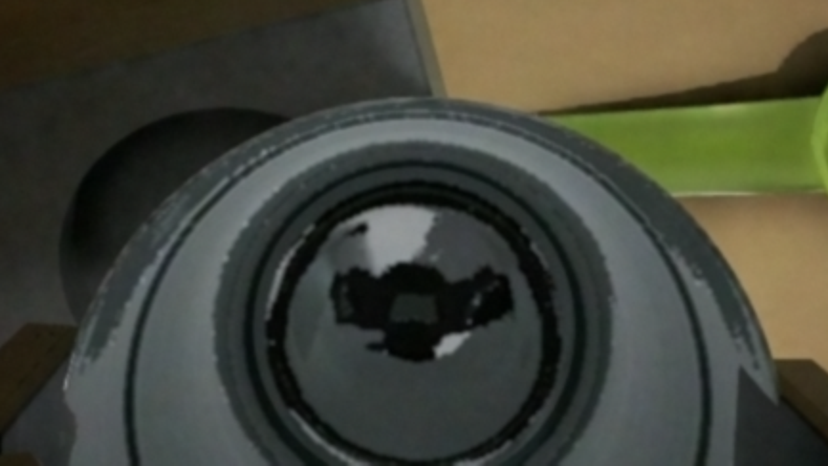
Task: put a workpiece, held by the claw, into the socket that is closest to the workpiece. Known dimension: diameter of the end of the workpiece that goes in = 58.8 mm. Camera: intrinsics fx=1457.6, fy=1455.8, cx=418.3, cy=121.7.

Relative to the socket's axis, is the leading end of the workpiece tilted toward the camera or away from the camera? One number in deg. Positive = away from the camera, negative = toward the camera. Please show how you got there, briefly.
If it were straight, the workpiece would be seen about 30° from end-on
It's seen about 7° from end-on
Its tail end leans 30 - 7 = 23° toward the camera, so its leading end points away from the camera
Final answer: 23
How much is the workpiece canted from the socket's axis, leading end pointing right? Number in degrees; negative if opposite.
2
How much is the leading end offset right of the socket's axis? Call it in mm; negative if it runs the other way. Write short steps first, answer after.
Leading end at [414, 326], socket at [234, 270]
Gap along the axis ≈ 20.3 mm
Pushed straight in, it lands at [414, 267]
Its miss has a component of 178.8 px right
Scale that way ≈ 5.81 px/mm
Offset = 178.8 / 5.81 = 30.8 mm
Final answer: 30.8
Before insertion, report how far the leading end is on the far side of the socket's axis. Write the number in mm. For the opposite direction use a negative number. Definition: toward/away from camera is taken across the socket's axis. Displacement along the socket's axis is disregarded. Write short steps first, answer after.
Leading end at [414, 326], socket at [234, 270]
Gap along the axis ≈ 20.3 mm
Pushed straight in, it lands at [414, 267]
Its miss has a component of 25.3 px toward the camera
Scale that way ≈ 5.16 px/mm
Offset = 25.3 / 5.16 = 4.9 mm
Final answer: -4.9
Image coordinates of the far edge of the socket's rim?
[218, 417]
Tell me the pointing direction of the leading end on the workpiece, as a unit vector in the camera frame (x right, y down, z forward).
[-0.01, 0.01, 1.00]
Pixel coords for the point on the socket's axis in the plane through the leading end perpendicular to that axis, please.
[219, 329]
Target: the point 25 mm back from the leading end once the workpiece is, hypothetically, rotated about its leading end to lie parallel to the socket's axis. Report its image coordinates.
[413, 413]
